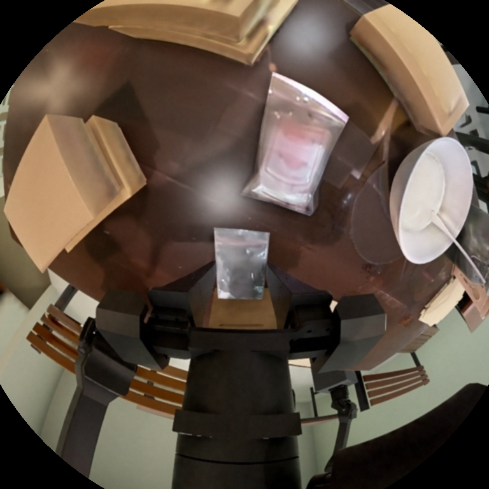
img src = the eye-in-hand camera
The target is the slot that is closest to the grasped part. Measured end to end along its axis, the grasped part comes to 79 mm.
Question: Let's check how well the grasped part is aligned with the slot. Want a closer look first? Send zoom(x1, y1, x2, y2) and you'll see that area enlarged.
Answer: zoom(150, 210, 310, 370)
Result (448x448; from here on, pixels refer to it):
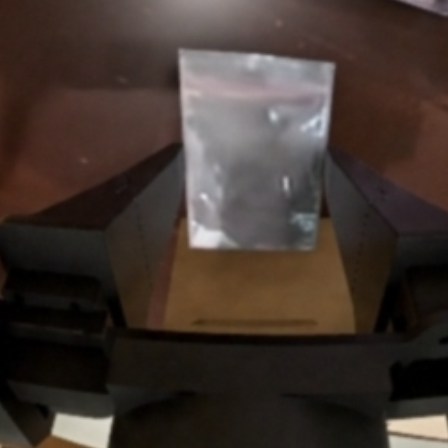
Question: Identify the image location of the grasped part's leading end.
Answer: (252, 249)
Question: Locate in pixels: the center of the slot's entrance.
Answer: (254, 323)
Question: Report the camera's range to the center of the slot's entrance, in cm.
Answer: 21.8 cm
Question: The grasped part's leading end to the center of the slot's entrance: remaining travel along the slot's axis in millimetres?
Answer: 26 mm
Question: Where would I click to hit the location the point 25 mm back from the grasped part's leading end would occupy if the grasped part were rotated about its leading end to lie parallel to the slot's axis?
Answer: (250, 201)
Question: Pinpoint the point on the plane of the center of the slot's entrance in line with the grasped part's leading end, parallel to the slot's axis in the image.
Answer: (253, 291)
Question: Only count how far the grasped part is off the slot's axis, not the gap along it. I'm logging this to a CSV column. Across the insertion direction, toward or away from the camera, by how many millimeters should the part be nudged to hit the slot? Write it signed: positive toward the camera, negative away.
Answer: 16
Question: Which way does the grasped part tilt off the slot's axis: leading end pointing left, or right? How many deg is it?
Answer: 1 degree left
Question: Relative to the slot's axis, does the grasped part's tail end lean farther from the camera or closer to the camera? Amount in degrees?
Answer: 8 degrees farther
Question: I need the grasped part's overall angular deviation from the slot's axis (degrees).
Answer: 8
